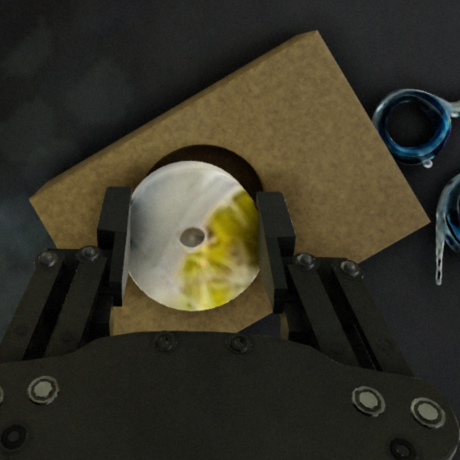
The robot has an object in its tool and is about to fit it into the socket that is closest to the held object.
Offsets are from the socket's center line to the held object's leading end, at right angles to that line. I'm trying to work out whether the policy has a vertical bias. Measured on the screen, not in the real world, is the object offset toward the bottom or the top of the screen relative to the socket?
Bottom
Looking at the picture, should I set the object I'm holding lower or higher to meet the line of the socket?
higher
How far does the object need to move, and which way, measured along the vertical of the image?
4.4 mm toward the top
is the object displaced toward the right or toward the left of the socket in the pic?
toward the left
